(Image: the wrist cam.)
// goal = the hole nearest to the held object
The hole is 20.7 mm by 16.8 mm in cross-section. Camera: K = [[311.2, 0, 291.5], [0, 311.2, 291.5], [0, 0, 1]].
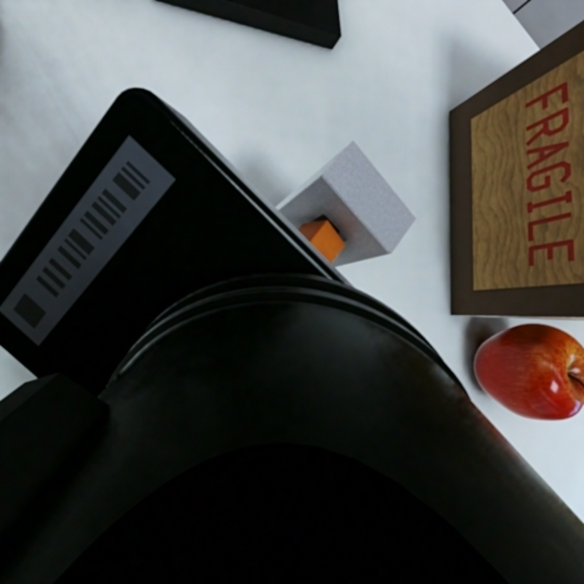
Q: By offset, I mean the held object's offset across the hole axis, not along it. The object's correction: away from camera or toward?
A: Away from the camera.
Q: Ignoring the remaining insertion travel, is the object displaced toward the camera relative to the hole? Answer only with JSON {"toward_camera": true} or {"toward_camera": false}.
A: {"toward_camera": true}
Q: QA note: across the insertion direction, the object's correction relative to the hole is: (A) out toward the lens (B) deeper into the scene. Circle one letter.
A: B
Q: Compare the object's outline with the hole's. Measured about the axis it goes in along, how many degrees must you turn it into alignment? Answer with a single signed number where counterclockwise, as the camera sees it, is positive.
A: +11.9 degrees
